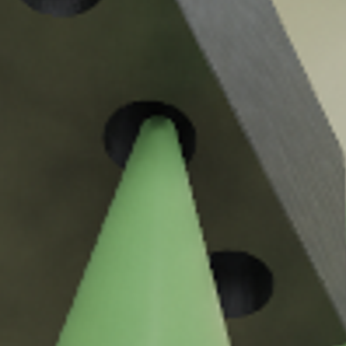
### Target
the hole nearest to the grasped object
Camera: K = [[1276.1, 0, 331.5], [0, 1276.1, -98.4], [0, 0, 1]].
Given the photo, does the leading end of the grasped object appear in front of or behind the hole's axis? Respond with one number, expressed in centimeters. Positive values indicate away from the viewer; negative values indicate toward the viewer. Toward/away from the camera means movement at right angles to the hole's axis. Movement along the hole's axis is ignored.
-0.3

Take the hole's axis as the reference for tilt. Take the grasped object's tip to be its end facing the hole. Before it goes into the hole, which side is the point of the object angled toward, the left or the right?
It's angled toward the left.

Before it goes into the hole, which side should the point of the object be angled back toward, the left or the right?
It should be angled back toward the right.

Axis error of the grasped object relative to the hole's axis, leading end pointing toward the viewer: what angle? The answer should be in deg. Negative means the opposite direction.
-14

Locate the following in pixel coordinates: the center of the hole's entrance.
(149, 139)

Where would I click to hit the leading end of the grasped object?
(158, 128)

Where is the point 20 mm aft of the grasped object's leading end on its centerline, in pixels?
(152, 211)

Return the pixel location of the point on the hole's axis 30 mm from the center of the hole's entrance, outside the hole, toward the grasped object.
(113, 339)

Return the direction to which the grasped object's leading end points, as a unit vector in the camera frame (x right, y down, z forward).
[-0.10, -0.22, 0.97]

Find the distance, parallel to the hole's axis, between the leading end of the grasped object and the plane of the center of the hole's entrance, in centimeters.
0.2 cm

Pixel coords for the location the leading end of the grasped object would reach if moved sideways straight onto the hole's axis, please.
(147, 151)

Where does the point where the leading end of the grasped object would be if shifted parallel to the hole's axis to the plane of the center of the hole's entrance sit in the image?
(160, 116)
